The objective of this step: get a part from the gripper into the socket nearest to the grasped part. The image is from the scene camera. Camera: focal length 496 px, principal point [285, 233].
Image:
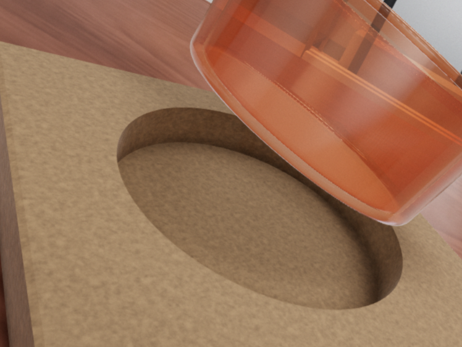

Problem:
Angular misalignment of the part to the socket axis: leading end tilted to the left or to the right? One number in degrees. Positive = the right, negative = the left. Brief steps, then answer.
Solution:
Leading end at [301, 135]
30 mm back along its center line: [368, 52]
If it were straight, that would be at [350, 42]
The difference has a component of 20.8 px to the right
At about 3.63 px/mm, that's 20.8 / 3.63 = 5.7 mm
Its top leans asin(5.7 / 30) = 11° that way, so its leading end points to the left
Answer: -11
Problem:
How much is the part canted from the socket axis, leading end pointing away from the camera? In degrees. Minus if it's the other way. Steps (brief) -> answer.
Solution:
If it were straight, the part would be seen about 69° from end-on
It's seen about 80° from end-on
Its top leans 80 - 69 = 11° further from the camera, so its leading end points nearer to the camera
Answer: -11
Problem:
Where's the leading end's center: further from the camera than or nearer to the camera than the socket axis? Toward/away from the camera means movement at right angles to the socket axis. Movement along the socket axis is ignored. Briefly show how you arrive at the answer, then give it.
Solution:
Leading end at [301, 135], socket at [271, 192]
Gap along the axis ≈ 13.1 mm
Pushed straight in, it lands at [282, 170]
Its miss has a component of 24.5 px further from the camera
Scale that way ≈ 1.51 px/mm
Offset = 24.5 / 1.51 = 16.2 mm
Answer: further
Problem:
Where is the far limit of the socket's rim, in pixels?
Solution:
[299, 141]
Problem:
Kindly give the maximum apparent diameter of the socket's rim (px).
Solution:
313 px
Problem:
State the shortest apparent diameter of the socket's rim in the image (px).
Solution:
154 px
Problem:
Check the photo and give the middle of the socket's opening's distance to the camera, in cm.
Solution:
14.4 cm
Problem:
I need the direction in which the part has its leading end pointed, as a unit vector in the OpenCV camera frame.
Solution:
[-0.62, 0.71, 0.34]
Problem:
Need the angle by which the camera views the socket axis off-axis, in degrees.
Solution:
62°
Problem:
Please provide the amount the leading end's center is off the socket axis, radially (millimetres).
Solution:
16.2 mm
